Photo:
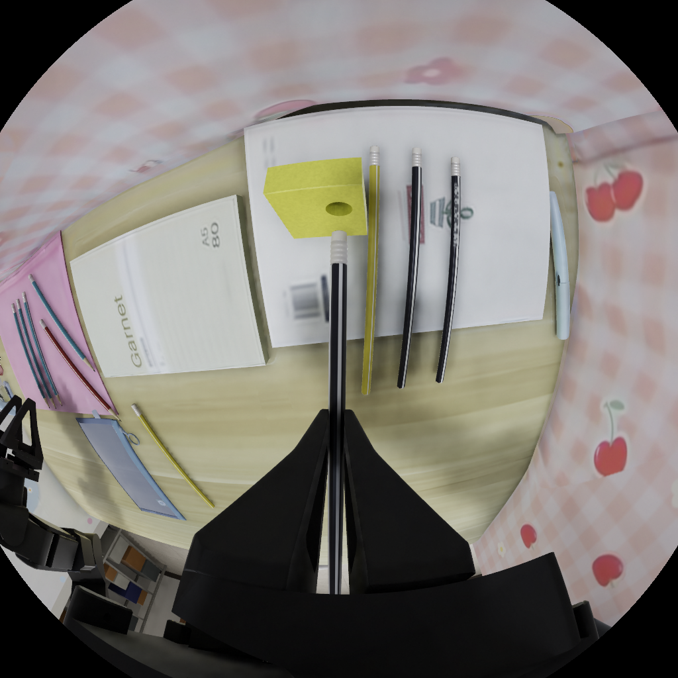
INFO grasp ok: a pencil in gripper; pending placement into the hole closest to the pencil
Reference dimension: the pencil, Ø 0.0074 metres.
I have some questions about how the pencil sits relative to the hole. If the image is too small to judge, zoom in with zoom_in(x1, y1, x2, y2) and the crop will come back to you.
zoom_in(260, 160, 400, 300)
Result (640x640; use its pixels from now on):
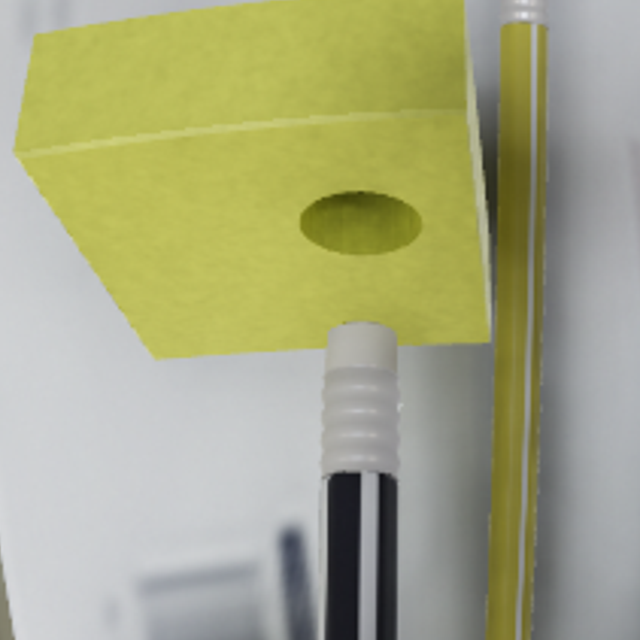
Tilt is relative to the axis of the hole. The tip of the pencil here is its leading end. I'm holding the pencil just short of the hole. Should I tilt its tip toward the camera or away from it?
Away from the camera.
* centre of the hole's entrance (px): (360,224)
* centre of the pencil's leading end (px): (361,330)
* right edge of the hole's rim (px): (423,226)
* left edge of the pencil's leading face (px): (326,330)
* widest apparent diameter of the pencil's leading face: 71 px
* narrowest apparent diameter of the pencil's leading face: 28 px
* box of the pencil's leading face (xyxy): [326, 316, 397, 344]
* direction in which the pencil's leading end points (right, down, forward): [0.01, -1.00, 0.03]
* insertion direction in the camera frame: [0.02, -1.00, 0.09]
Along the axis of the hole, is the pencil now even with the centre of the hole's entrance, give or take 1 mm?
no
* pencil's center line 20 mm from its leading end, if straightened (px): (357,527)
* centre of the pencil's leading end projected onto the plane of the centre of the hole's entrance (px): (364,225)
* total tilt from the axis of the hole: 4°
